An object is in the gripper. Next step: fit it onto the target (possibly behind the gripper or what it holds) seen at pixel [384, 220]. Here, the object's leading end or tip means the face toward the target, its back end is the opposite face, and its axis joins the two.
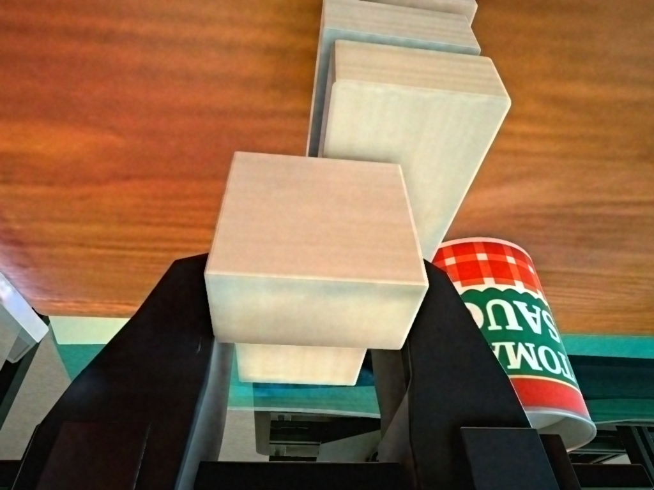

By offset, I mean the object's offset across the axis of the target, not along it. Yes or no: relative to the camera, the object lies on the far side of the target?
Yes
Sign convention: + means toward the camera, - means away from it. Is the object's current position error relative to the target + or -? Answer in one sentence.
The error is -.
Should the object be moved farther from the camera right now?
No
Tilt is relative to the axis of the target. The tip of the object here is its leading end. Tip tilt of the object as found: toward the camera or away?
As found, the tip is tilted 5° away from the camera.
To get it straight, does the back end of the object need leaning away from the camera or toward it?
Away from the camera
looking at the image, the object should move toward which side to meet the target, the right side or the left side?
the right side
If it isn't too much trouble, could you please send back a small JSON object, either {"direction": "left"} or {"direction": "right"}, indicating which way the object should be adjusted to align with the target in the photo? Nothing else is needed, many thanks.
{"direction": "right"}
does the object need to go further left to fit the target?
no
